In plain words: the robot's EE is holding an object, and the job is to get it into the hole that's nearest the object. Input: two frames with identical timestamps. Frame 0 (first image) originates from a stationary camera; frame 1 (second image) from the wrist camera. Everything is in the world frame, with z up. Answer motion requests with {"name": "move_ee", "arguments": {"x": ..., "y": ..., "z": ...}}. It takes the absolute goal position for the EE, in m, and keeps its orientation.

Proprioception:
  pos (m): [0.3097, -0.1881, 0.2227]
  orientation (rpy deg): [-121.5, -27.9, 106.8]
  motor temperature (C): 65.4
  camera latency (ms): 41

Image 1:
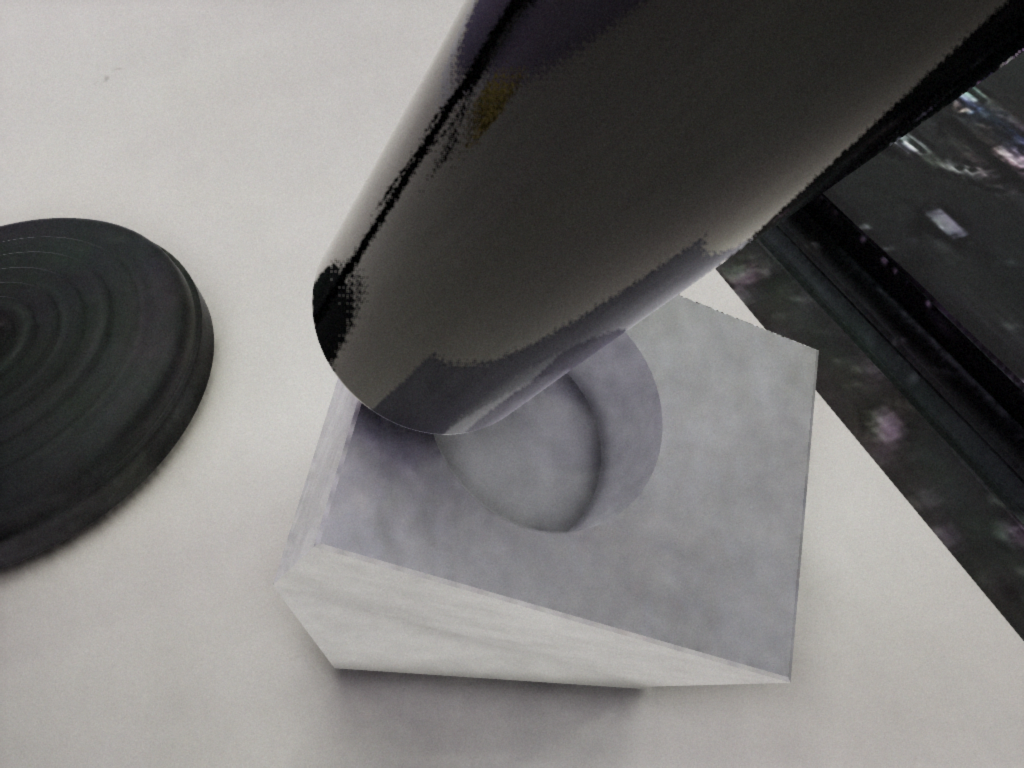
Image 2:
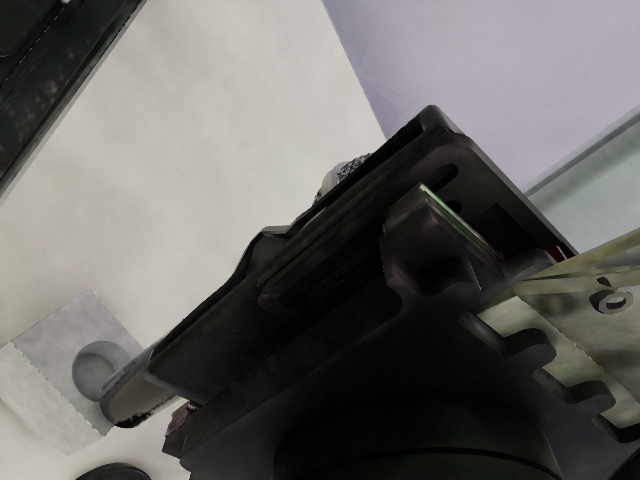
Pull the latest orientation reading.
[-121.5, -27.9, 106.8]

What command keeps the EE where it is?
{"name": "move_ee", "arguments": {"x": 0.3097, "y": -0.1881, "z": 0.2227}}
